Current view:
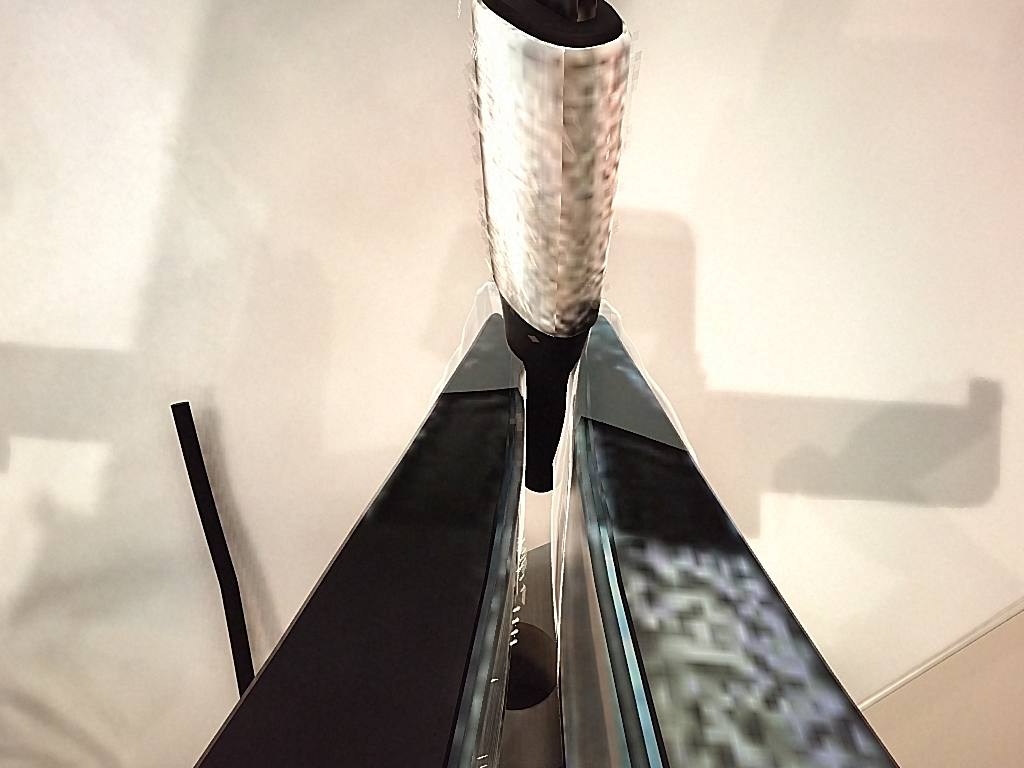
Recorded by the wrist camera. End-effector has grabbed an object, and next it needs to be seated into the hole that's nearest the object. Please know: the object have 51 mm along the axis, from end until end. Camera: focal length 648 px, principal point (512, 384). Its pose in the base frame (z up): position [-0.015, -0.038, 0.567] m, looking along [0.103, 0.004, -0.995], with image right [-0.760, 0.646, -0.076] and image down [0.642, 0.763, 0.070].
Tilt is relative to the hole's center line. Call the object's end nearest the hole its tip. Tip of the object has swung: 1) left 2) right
1
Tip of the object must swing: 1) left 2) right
2
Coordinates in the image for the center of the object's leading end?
(540, 475)
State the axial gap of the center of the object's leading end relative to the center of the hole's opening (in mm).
19.6 mm
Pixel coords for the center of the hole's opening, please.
(513, 663)
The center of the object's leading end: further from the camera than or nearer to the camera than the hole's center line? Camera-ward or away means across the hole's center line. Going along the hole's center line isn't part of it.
further
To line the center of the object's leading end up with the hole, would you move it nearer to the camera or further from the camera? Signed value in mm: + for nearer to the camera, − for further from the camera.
7.5
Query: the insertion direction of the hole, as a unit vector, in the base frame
[0.52, 0.70, -0.49]
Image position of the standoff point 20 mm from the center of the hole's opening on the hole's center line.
(493, 532)
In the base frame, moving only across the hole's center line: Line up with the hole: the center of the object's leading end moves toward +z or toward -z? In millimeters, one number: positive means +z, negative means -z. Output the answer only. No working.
7.0
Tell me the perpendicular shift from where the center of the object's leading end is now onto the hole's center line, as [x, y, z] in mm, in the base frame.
[5.8, 0.6, 7.0]
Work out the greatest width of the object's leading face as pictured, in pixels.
45 px
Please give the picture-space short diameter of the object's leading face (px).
38 px
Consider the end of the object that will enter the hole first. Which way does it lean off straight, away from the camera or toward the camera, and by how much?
Away from the camera, 17°
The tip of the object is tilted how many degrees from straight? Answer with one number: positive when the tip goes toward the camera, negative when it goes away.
-17°
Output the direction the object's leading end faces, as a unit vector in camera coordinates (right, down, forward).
[0.03, 0.64, 0.77]
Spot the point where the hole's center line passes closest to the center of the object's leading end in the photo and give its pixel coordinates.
(493, 535)
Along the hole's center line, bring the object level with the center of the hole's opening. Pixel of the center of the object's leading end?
(552, 600)
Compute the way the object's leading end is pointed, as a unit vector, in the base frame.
[0.47, 0.51, -0.72]
